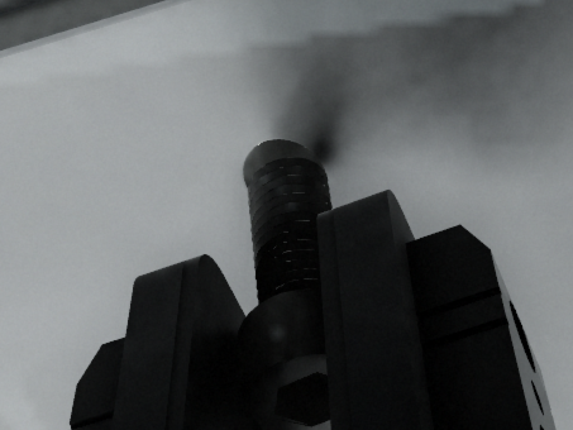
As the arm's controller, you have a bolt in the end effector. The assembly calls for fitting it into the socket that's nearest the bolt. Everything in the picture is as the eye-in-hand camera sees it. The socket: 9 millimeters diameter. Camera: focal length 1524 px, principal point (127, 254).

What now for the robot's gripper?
Swing the bolt's tail end 23° to the left and 3° nearer to the camera, pivoting on its leading end. Move the bolt 0.6 mm to the left and 2.5 mm further from the camera. Then guide it straight in.
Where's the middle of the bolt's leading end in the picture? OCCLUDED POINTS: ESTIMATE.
(287, 184)
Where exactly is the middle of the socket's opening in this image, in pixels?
(284, 177)
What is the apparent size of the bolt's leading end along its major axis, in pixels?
82 px
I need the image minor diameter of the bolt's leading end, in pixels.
58 px
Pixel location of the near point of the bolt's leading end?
(303, 155)
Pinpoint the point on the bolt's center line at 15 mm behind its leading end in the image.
(300, 292)
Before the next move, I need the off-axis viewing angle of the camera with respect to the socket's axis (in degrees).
35°
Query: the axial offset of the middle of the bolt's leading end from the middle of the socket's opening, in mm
4.4 mm
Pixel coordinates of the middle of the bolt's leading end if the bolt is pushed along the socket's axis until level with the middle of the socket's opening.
(298, 163)
